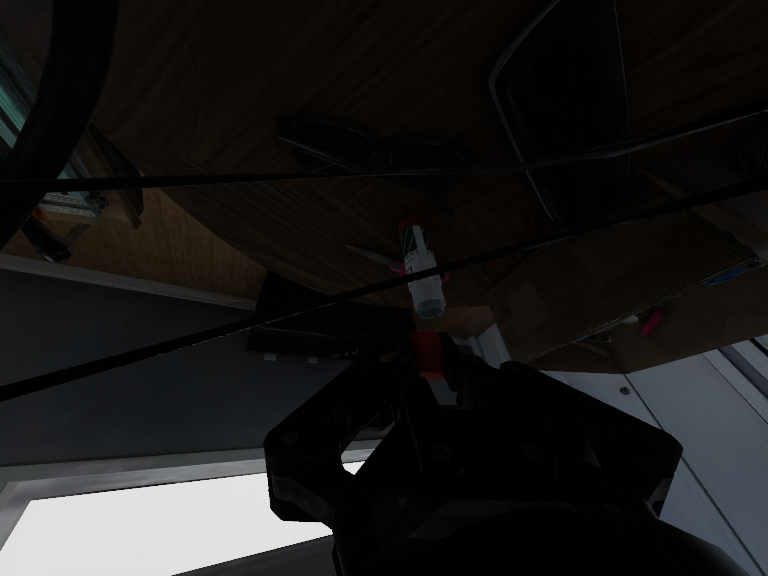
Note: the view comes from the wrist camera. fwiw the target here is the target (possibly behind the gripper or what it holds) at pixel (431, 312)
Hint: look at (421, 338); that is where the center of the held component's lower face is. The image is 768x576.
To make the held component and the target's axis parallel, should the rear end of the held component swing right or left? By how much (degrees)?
4° right
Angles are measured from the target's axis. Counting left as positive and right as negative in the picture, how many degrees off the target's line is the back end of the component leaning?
4°
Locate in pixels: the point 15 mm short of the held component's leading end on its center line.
(424, 359)
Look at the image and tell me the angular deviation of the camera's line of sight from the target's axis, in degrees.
61
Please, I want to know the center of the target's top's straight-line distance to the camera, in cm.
17.8 cm
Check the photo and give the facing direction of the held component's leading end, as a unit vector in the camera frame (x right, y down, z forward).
[0.00, -0.81, 0.59]
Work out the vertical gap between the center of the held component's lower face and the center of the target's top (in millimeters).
18.2
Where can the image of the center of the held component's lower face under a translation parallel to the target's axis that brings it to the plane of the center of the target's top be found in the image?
(417, 316)
